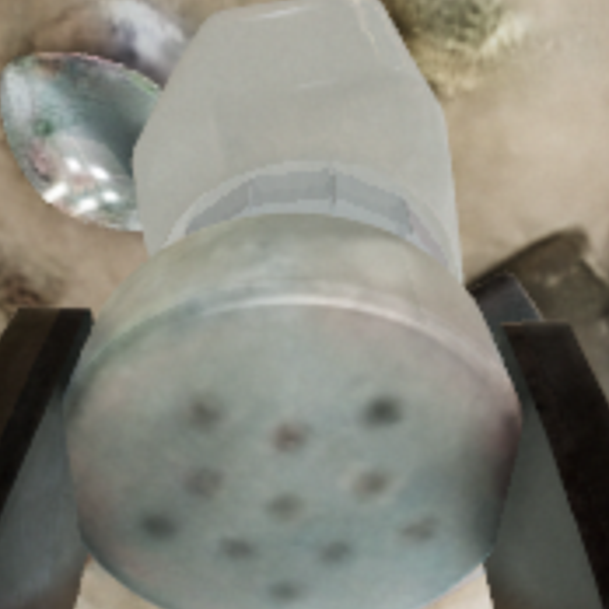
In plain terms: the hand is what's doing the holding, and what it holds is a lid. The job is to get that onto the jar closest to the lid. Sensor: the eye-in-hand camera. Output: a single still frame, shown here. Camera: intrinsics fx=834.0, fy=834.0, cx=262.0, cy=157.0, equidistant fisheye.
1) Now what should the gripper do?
Swing the lid's back end 3° away from the camera, pivoting on its leading end. Shift the lid 2.2 mm right and 2.8 mm away from the camera. Then guide it straight on.
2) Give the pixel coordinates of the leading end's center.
[288, 395]
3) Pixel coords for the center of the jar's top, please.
[308, 337]
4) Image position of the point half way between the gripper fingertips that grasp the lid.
[291, 398]
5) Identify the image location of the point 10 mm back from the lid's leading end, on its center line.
[288, 457]
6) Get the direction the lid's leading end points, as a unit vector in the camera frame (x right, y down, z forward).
[0.03, -0.31, 0.95]
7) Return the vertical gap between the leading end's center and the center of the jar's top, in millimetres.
14.5
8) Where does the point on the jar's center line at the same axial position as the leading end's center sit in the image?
[310, 416]
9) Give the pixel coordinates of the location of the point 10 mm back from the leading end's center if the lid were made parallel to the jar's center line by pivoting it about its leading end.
[287, 462]
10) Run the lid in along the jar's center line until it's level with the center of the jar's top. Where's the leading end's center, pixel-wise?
[289, 317]
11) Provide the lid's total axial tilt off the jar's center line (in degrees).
3
